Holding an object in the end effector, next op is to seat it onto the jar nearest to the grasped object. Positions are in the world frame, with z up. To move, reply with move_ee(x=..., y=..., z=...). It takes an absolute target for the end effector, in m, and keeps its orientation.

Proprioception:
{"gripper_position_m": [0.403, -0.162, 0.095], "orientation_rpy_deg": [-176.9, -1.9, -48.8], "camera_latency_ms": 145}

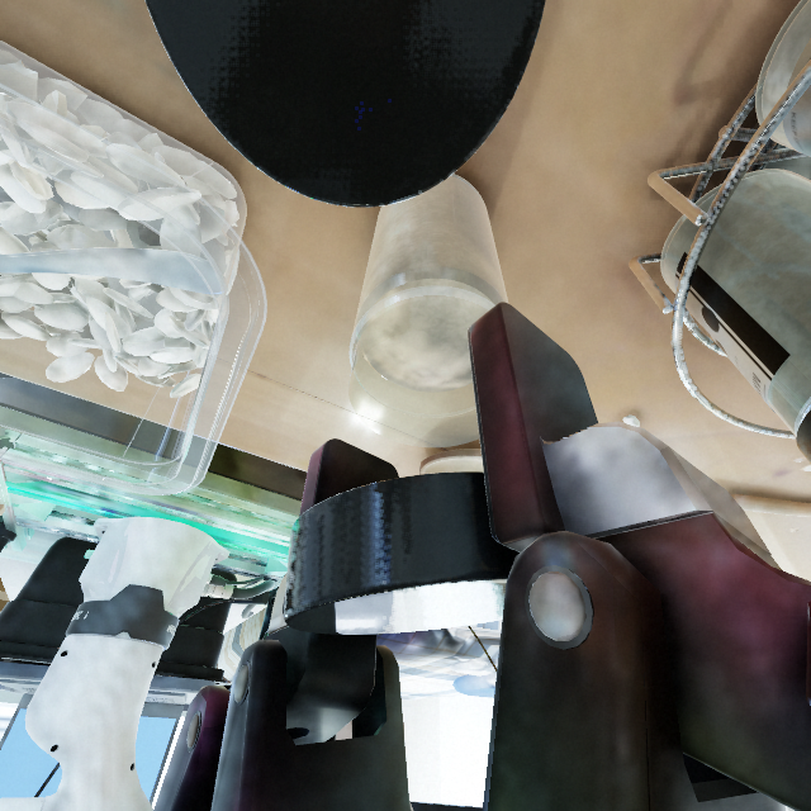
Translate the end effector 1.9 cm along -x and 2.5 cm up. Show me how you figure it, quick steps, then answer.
Now at [0.403, -0.162, 0.095]
Move by [-0.019, 0.000, 0.025]
x: 0.403 - 0.019 = 0.384
y: -0.162 + 0.000 = -0.162
z: 0.095 + 0.025 = 0.120
So: move_ee(x=0.384, y=-0.162, z=0.120)

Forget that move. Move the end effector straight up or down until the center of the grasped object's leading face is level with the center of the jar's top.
move_ee(x=0.403, y=-0.162, z=0.062)
